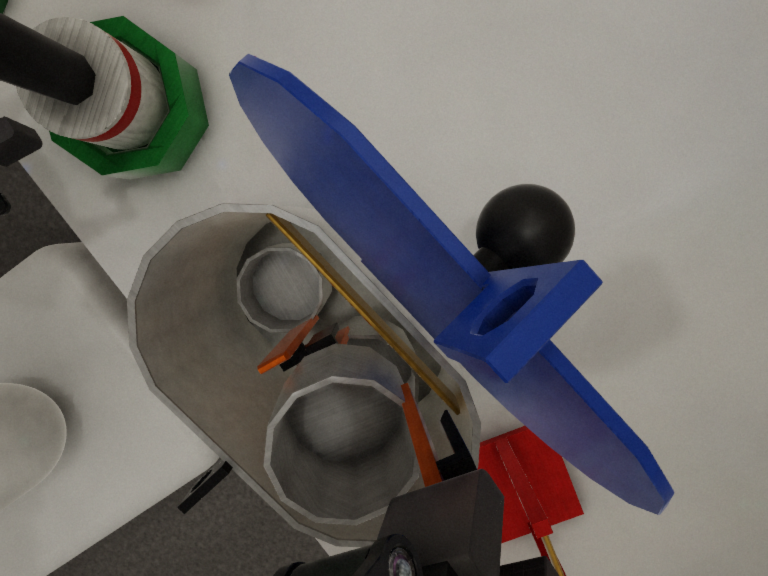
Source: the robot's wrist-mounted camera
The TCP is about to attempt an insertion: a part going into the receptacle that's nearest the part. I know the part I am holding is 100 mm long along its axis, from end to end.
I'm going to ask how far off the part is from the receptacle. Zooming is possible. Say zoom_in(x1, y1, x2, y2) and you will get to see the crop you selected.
zoom_in(110, 156, 530, 576)
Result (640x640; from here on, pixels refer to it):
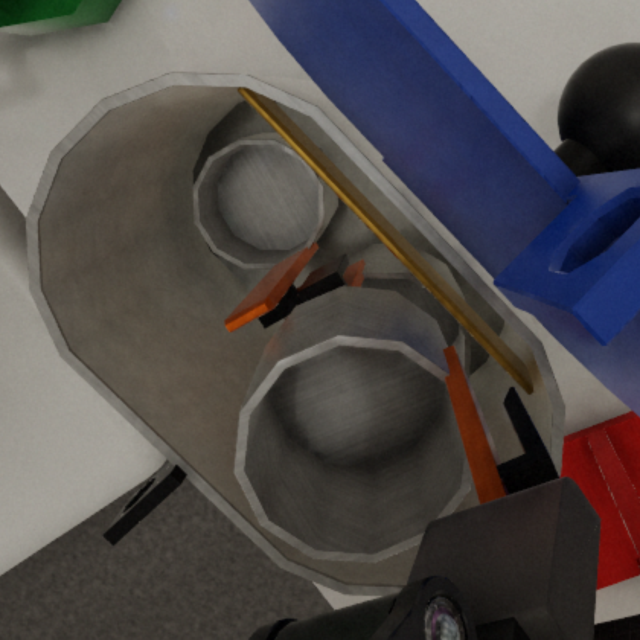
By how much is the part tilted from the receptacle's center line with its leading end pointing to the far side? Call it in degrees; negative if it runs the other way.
2
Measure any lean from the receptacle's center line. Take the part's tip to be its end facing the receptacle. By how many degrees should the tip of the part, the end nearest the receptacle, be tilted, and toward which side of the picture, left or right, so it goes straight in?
5° to the right
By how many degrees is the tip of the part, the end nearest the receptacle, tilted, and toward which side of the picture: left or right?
5° to the left
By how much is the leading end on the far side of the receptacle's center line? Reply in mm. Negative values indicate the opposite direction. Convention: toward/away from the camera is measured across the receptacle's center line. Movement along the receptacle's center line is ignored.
-19
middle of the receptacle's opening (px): [385, 354]
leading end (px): [358, 379]
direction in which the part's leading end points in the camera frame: [-0.07, -0.14, 0.99]
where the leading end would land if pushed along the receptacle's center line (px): [379, 297]
